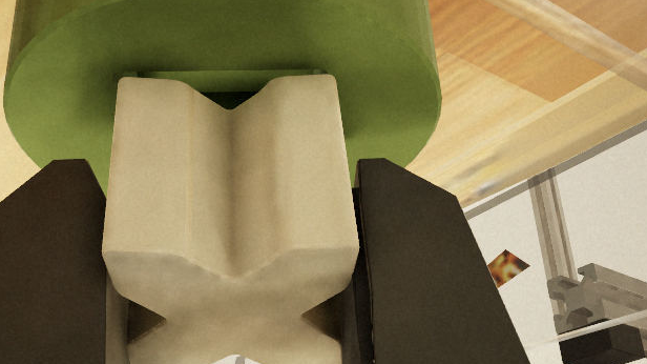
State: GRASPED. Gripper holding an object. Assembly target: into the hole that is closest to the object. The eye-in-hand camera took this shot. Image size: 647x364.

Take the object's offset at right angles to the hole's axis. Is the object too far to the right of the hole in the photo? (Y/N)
Y
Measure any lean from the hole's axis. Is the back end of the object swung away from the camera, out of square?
No
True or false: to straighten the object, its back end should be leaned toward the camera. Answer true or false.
false
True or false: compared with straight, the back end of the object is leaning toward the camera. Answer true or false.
true
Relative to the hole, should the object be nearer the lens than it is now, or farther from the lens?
Farther
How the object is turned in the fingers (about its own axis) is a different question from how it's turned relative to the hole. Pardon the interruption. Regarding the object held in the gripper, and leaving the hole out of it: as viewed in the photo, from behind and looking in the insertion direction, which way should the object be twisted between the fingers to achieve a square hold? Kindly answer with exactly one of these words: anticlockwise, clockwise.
anticlockwise
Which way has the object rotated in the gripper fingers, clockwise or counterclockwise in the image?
Clockwise
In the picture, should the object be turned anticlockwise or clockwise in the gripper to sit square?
anticlockwise
